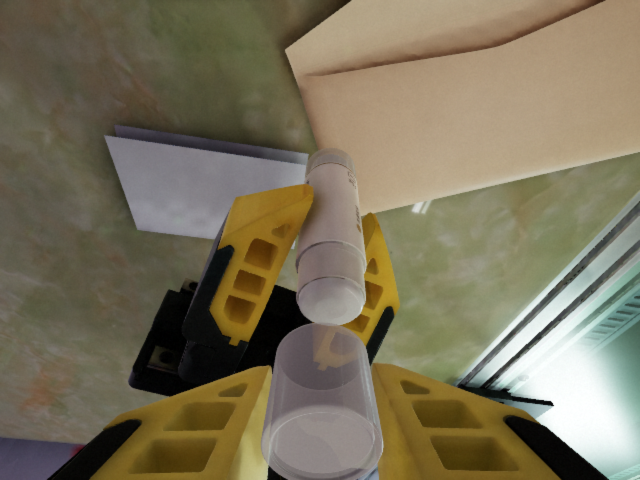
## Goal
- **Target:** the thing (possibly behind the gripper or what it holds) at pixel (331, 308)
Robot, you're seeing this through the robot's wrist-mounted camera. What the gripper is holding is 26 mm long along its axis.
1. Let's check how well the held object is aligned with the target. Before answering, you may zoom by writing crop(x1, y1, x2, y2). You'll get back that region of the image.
crop(140, 190, 430, 480)
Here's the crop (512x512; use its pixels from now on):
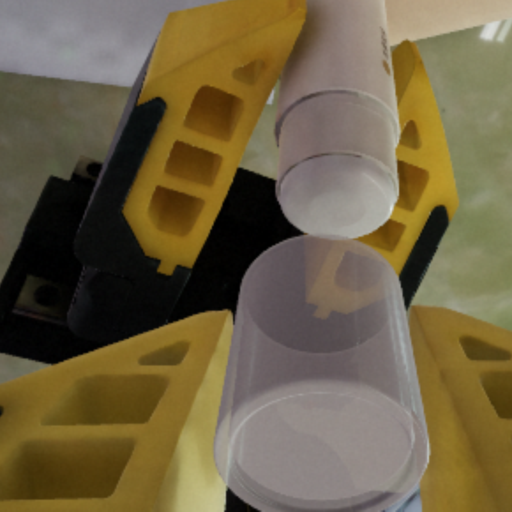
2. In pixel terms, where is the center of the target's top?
(338,209)
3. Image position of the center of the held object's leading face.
(320,297)
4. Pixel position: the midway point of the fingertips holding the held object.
(321,336)
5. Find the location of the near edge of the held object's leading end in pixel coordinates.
(319,232)
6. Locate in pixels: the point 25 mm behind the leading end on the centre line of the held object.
(321,449)
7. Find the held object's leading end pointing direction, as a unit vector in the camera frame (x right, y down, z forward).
[0.00, -0.42, 0.91]
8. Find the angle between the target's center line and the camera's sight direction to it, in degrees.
51.1°
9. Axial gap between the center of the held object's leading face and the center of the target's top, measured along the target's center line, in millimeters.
16.9 mm
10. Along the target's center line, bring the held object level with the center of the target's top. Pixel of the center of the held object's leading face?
(320,212)
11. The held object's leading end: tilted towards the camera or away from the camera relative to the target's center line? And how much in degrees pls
away, 15.3°
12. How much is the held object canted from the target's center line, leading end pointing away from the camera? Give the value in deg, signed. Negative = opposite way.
15.3
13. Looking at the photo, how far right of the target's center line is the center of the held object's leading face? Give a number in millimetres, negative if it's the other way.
-3.2
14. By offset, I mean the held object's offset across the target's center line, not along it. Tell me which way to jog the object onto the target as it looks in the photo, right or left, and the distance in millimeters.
Right, 3.2 millimeters
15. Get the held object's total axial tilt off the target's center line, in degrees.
15.3°
